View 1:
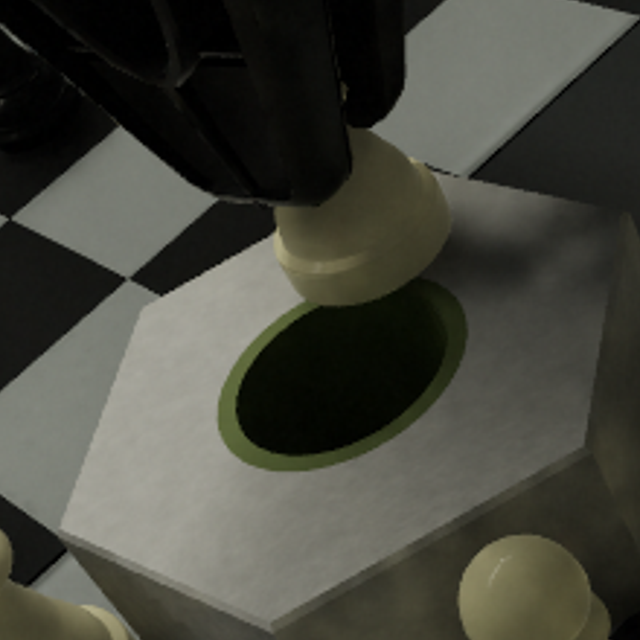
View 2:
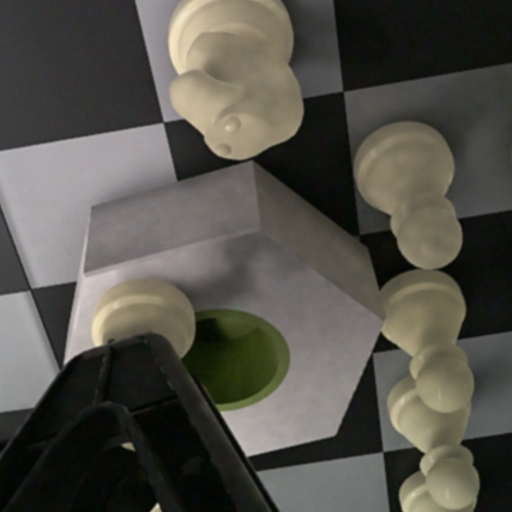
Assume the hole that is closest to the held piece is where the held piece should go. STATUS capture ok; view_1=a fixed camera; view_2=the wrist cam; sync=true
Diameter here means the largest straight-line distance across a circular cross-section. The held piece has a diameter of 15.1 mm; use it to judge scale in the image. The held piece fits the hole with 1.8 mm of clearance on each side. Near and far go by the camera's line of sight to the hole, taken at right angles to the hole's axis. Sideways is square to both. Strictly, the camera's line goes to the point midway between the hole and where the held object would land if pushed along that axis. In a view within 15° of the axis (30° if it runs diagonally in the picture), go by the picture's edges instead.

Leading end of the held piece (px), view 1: [371, 247]
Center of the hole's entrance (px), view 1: [340, 369]
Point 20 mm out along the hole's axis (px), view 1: [226, 177]
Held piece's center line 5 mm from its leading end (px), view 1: [347, 202]
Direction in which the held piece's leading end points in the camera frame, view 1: [0.34, 0.62, 0.71]
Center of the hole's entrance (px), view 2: [218, 362]
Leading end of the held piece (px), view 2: [143, 316]
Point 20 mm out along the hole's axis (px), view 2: [224, 466]
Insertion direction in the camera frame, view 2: [-0.04, -0.56, 0.83]
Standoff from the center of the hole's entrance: 0.0 mm
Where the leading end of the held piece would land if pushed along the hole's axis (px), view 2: [143, 316]
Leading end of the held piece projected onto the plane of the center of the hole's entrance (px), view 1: [371, 247]

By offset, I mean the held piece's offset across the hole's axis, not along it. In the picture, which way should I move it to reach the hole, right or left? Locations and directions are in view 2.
right

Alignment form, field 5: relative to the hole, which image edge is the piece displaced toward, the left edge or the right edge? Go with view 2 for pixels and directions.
Left edge

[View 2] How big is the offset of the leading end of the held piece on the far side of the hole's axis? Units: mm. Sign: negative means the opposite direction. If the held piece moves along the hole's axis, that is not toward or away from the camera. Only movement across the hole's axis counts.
-9.8
